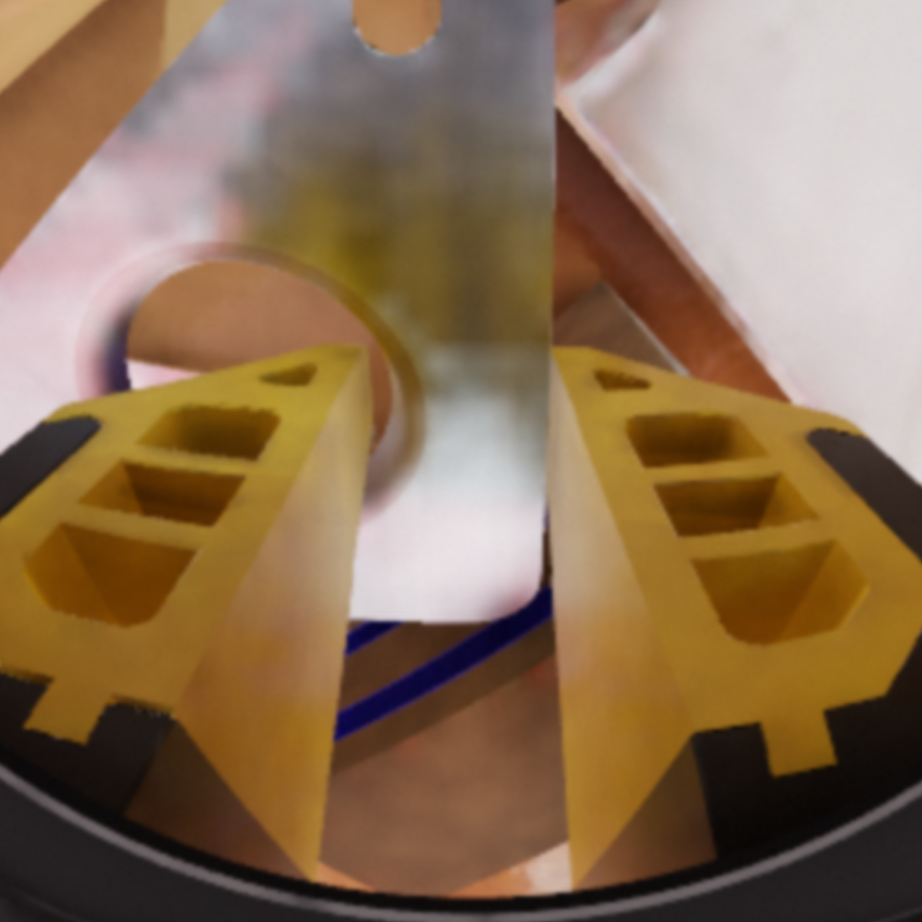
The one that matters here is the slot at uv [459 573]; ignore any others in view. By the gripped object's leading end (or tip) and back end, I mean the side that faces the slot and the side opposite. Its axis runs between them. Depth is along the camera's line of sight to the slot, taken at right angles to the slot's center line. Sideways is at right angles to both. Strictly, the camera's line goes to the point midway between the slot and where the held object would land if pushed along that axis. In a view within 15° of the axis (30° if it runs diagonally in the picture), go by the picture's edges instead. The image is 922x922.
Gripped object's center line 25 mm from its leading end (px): x=381, y=514
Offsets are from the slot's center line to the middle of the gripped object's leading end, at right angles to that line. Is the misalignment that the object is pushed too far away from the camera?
No
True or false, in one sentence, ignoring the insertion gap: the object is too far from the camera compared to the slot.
False, it is not too far from the camera.
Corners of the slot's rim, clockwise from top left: x=340, y=638, x=588, y=468, x=596, y=487, x=336, y=661
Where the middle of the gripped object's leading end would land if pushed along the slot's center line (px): x=531, y=615
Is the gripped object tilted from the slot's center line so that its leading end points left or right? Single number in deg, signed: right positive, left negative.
6
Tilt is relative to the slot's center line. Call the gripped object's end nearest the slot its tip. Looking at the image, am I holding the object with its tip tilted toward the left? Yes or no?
No
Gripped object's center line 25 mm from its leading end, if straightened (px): x=393, y=499
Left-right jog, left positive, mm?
1.9 mm
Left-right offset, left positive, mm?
-1.9 mm
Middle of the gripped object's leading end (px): x=519, y=606
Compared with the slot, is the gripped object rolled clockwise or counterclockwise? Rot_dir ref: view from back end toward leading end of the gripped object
Clockwise
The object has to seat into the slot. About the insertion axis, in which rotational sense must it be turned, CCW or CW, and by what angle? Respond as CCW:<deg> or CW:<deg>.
CCW:8
